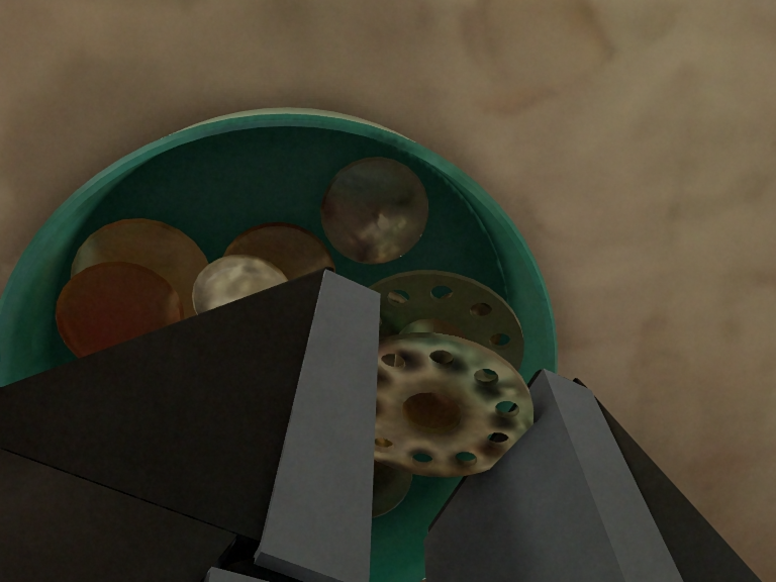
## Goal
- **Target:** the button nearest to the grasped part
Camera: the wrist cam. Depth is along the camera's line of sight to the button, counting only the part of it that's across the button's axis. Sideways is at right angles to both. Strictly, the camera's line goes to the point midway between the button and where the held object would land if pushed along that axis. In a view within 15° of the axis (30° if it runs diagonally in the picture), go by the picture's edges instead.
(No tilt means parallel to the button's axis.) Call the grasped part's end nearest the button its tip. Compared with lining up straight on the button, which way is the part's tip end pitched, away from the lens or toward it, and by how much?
Toward the lens, 7.9°
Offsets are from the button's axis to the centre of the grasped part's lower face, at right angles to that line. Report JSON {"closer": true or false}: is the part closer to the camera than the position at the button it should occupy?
{"closer": false}
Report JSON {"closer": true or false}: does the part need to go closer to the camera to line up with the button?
{"closer": true}
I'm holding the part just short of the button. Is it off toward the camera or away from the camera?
It's off away from the camera.
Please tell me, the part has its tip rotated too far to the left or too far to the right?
Too far to the right.
